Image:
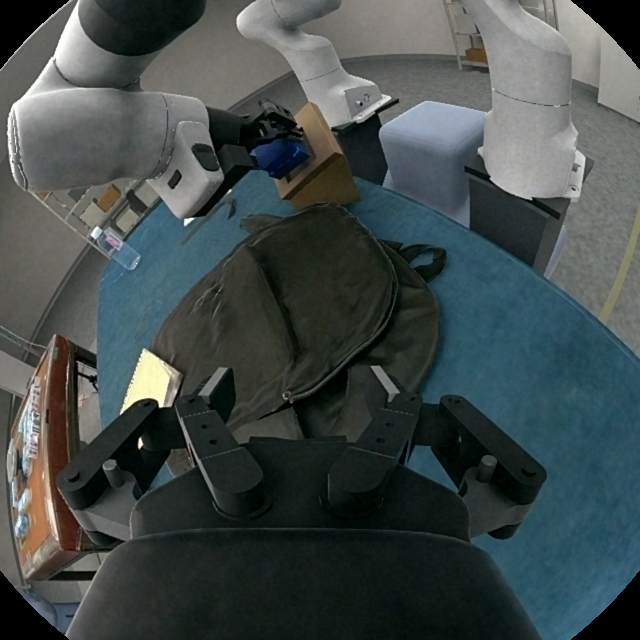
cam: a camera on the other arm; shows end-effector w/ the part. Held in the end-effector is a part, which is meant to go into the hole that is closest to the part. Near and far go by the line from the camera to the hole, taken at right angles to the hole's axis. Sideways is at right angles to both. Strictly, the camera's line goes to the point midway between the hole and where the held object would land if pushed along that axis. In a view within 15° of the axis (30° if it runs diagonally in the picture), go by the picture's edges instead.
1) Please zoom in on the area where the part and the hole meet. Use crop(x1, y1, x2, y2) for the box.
crop(250, 100, 360, 210)
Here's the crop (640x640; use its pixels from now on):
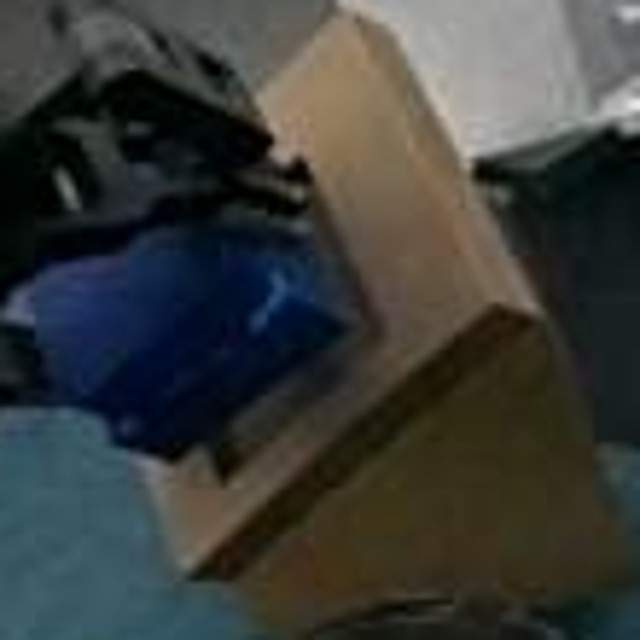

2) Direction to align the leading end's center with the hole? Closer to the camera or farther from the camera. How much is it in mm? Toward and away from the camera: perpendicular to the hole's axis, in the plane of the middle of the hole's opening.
Unclear from this view: somewhere between 7 mm closer and 3 mm farther. A closer look or another angle would help.

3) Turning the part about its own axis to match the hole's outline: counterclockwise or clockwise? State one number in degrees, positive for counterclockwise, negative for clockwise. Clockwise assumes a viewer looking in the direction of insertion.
0

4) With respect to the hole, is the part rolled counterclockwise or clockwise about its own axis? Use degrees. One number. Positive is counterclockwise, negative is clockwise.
0

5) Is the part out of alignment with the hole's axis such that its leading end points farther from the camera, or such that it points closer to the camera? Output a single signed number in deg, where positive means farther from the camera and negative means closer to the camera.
4

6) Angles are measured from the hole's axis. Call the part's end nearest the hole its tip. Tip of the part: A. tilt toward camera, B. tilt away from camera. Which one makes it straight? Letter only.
A

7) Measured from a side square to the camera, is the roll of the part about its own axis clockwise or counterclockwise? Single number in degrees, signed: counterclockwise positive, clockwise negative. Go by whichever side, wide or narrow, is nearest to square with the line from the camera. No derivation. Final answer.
-33

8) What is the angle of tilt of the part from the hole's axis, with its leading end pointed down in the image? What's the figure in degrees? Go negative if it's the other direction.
8

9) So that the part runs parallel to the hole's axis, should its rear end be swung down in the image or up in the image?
Down
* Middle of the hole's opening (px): (260, 319)
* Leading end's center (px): (227, 310)
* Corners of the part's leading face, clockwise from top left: (117, 298), (281, 158), (354, 329), (175, 468)
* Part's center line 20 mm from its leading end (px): (174, 287)
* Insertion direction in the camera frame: [0.67, -0.21, 0.71]
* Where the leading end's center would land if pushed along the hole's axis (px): (260, 318)
